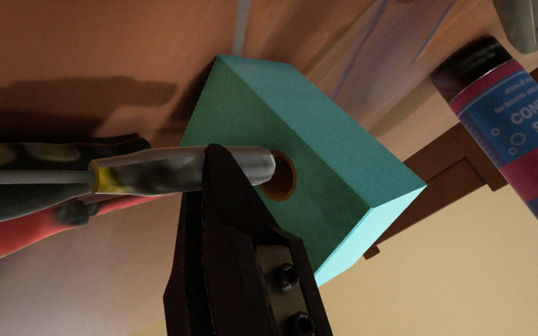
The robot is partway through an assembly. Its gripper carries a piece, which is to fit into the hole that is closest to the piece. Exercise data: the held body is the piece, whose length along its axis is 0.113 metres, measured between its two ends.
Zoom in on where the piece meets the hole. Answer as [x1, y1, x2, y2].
[130, 70, 320, 260]
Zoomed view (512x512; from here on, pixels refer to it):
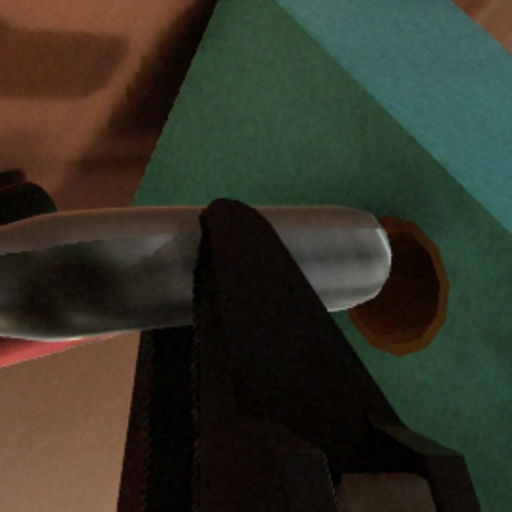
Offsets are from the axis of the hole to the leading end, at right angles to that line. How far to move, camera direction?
1.0 mm away from the camera.
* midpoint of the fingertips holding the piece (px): (200, 222)
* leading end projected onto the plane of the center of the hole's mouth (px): (392, 251)
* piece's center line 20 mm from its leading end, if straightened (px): (244, 276)
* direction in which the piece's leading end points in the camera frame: [0.71, -0.04, 0.71]
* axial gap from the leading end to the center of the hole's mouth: 5.0 mm
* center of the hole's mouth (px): (392, 286)
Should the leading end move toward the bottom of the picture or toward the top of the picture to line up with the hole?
down
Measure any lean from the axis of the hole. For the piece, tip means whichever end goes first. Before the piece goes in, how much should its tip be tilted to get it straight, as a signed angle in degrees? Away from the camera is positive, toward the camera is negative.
+3°
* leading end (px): (366, 256)
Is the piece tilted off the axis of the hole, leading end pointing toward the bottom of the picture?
yes
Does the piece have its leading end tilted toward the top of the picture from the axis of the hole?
no
